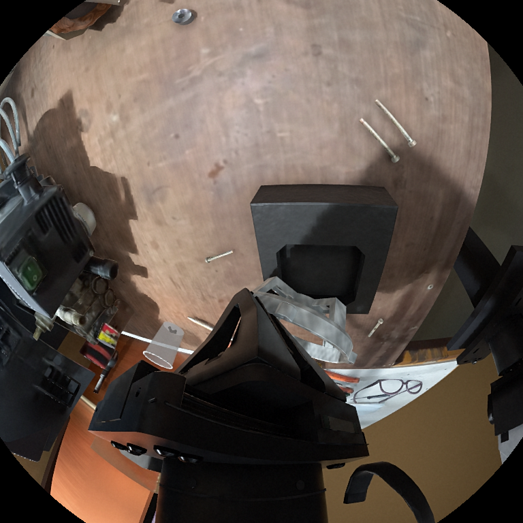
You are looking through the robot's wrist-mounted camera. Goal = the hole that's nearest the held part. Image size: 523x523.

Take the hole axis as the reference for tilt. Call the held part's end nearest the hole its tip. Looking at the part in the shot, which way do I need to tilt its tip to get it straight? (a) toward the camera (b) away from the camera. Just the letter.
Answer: b
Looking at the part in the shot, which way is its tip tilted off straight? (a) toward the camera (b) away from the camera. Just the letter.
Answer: a
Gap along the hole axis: 25 mm
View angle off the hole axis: 44.3°
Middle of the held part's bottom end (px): (306, 304)
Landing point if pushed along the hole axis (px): (308, 281)
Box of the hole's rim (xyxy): [274, 243, 367, 306]
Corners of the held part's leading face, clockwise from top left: (265, 271), (348, 301), (337, 329), (277, 305)
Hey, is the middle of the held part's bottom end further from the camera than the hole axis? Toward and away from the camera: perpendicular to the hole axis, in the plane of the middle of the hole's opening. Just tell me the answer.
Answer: Yes
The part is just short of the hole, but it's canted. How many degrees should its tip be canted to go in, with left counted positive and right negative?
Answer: +19.3°
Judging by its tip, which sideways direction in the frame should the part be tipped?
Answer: Left
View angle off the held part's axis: 69.1°
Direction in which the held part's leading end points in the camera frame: [0.48, -0.77, 0.43]
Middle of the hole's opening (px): (319, 279)
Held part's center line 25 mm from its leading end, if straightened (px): (303, 332)
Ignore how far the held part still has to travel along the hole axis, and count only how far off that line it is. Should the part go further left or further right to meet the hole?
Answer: right
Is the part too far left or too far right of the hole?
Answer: left
